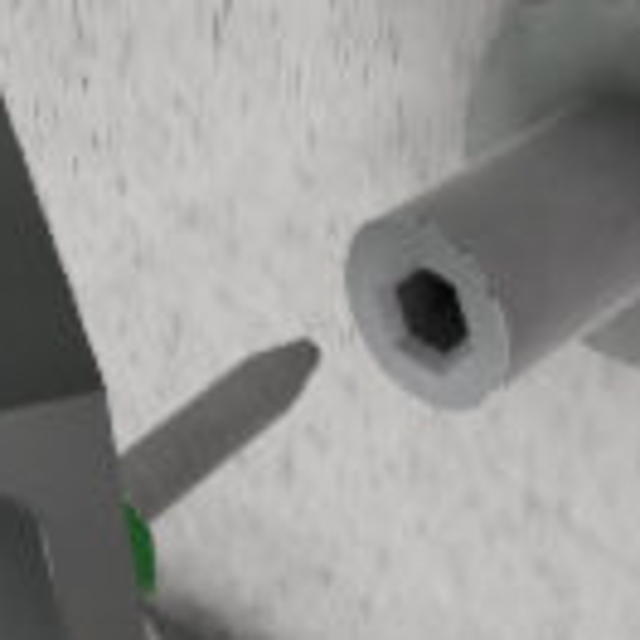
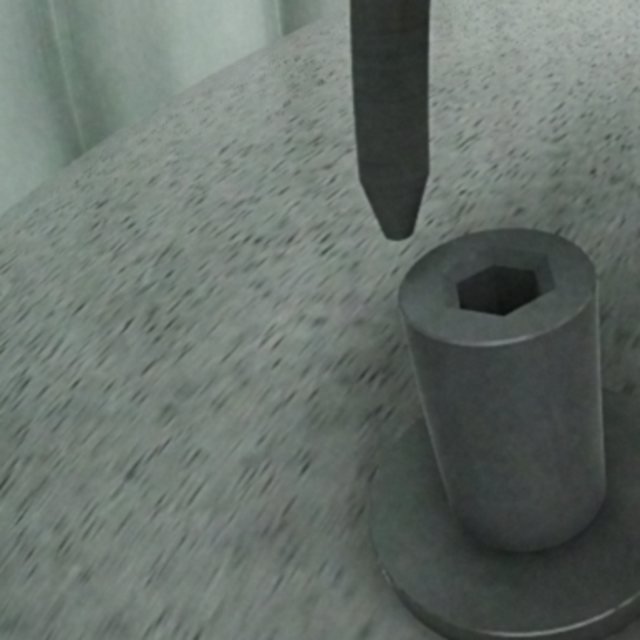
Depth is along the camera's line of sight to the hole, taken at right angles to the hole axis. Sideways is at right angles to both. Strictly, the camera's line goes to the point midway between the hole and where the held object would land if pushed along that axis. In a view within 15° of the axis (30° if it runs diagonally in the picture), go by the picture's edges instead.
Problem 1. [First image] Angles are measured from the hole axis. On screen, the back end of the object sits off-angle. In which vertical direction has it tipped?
Down
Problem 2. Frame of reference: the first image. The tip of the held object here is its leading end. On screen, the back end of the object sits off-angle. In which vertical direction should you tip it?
Up
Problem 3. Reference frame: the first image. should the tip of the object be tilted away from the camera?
no
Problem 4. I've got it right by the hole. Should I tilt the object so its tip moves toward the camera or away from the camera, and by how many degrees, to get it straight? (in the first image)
Tip toward the camera, 3°
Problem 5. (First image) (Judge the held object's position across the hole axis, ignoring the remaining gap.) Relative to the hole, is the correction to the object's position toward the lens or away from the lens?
Toward the lens
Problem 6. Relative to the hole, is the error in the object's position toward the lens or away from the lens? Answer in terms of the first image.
Away from the lens
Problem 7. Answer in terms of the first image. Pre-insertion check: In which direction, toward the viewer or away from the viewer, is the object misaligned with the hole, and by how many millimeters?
Away from the viewer, 9.1 mm
